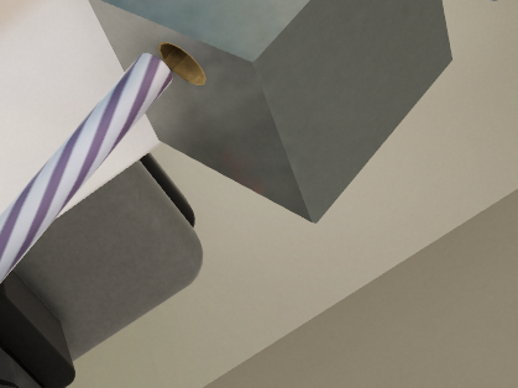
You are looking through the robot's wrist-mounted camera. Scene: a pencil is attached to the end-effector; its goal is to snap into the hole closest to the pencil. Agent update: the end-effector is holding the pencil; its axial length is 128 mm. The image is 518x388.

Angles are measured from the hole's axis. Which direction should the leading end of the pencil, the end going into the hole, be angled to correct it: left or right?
right

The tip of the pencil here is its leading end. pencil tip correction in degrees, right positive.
2

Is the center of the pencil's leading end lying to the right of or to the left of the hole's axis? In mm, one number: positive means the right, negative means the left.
-2.9

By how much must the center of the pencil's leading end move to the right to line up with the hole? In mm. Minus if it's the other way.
2.9

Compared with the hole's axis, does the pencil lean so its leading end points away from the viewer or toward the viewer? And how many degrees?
3° away

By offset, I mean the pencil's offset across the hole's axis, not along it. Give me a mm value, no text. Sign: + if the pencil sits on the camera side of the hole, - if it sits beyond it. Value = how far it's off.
-3.4

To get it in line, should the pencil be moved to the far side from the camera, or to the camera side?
To the camera side, 3.4 mm.

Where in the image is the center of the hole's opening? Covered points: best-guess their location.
[181, 63]

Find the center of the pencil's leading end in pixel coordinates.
[157, 66]

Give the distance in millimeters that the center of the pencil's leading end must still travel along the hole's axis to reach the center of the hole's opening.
2.2 mm

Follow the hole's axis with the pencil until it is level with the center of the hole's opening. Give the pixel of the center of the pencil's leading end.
[165, 58]
